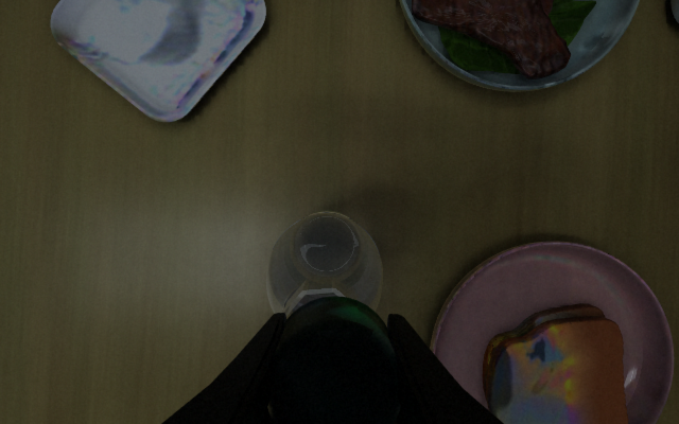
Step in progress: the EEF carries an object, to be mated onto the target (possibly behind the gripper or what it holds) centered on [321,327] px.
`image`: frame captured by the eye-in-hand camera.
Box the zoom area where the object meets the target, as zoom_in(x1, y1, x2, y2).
zoom_in(240, 214, 450, 424)
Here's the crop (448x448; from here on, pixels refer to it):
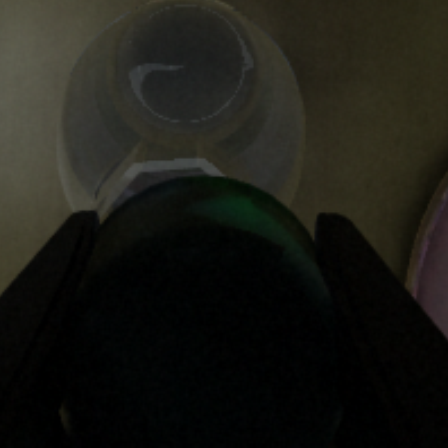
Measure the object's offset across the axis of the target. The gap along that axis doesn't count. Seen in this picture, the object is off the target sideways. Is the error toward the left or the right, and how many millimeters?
Toward the right, 3.6 mm
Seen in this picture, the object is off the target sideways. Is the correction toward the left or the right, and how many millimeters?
Toward the left, 3.6 mm
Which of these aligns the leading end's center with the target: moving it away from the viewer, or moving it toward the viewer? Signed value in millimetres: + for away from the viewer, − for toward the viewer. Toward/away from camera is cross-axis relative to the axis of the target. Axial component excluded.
-3.5
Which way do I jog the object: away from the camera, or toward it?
toward
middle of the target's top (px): (174, 242)
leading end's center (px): (201, 302)
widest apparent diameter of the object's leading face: 257 px
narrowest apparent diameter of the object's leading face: 252 px
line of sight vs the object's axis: 23.1°
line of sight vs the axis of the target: 19.6°
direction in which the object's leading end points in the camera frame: [-0.02, -0.01, 1.00]
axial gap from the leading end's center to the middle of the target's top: 11.2 mm
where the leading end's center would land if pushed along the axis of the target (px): (200, 267)
